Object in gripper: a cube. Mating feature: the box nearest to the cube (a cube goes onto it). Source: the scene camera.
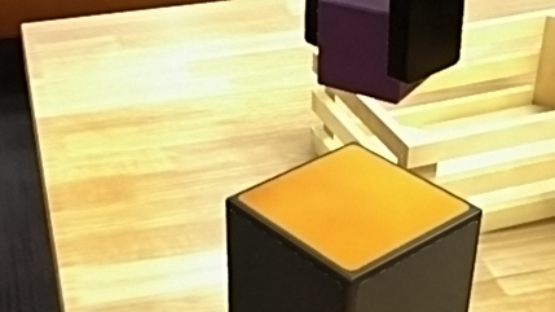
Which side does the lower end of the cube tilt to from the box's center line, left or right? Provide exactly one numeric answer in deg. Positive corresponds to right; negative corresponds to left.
+1
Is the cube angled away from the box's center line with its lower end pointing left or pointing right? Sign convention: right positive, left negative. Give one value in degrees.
+1
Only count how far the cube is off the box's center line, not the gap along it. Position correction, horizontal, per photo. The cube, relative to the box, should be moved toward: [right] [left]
Left
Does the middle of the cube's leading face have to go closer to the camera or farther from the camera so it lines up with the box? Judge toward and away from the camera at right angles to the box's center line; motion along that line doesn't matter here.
closer
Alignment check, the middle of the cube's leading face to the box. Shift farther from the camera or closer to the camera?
closer
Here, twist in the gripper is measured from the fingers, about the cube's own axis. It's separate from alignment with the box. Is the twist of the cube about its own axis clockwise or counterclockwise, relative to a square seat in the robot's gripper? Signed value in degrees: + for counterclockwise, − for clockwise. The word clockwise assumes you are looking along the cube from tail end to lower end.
+16
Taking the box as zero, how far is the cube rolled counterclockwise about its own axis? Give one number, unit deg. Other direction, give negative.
+16
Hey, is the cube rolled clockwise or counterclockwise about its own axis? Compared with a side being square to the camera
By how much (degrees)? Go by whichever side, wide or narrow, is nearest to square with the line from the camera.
27° clockwise
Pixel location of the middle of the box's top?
(352,202)
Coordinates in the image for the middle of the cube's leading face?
(377,78)
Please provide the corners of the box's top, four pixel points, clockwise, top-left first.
(223,196), (353,138), (485,207), (350,280)
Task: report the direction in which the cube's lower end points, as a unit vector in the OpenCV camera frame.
[0.05, 0.83, 0.56]
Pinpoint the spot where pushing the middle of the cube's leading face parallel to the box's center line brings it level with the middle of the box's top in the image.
(370,186)
